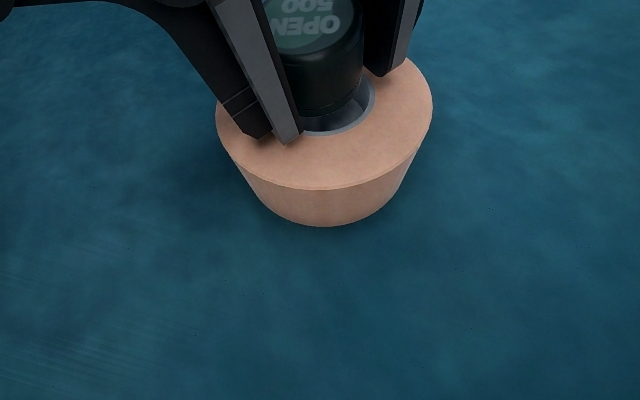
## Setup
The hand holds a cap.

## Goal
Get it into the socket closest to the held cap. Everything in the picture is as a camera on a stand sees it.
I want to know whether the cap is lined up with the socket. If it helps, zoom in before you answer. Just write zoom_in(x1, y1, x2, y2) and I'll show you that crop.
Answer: zoom_in(220, 0, 410, 190)
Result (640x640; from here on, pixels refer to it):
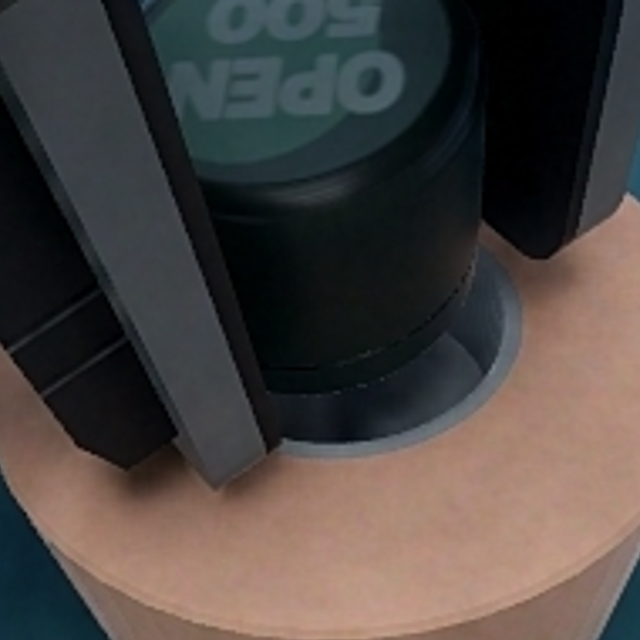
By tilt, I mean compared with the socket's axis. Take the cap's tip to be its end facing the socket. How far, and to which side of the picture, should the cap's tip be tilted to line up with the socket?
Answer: 4° to the left
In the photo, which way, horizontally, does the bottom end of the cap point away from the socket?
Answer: Right
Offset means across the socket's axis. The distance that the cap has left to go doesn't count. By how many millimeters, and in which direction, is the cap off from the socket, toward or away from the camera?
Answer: 3.3 mm away from the camera
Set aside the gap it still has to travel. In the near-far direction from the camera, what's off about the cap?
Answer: It's too far from the camera.
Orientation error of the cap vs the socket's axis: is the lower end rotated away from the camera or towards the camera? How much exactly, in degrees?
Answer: away, 8 degrees
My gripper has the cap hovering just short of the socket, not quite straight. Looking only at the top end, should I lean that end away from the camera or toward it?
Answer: Away from the camera.
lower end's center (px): (317, 265)
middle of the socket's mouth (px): (340, 318)
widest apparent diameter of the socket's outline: 325 px
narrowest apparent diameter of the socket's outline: 228 px
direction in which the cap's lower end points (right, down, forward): [0.11, 0.31, 0.95]
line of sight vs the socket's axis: 50 degrees
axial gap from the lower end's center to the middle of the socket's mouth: 3.5 mm
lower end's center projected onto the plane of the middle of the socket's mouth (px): (319, 297)
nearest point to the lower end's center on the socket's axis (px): (338, 287)
